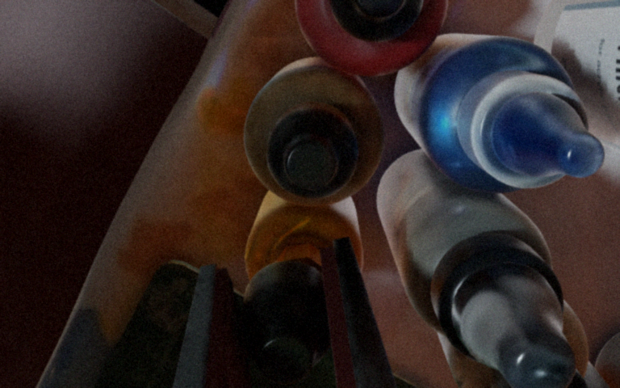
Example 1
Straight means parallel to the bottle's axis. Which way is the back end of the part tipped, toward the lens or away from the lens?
Away from the lens

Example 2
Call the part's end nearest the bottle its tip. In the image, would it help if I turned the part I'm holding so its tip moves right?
Yes

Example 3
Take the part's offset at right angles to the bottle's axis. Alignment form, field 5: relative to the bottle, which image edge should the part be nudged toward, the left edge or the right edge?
Right edge

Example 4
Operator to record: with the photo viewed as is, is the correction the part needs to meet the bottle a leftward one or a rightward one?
Rightward

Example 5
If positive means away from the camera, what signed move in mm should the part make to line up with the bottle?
+0.7 mm

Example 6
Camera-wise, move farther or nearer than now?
Farther

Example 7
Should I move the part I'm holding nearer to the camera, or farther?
I should move it farther.
